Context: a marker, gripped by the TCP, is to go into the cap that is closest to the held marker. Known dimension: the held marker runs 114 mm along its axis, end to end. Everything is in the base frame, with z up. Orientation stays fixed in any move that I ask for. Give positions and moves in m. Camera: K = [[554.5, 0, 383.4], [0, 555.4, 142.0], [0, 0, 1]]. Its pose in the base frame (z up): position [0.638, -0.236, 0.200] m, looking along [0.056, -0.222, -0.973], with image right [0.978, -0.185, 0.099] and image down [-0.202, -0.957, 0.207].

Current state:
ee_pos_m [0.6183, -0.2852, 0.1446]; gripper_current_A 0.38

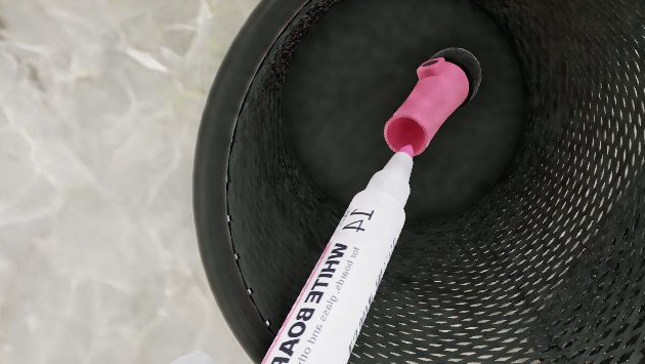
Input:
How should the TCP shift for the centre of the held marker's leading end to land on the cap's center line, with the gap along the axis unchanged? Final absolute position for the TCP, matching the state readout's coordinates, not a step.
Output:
[0.6167, -0.2839, 0.1440]

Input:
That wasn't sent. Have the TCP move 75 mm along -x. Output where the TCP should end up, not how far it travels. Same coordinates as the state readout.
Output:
[0.5433, -0.2852, 0.1446]
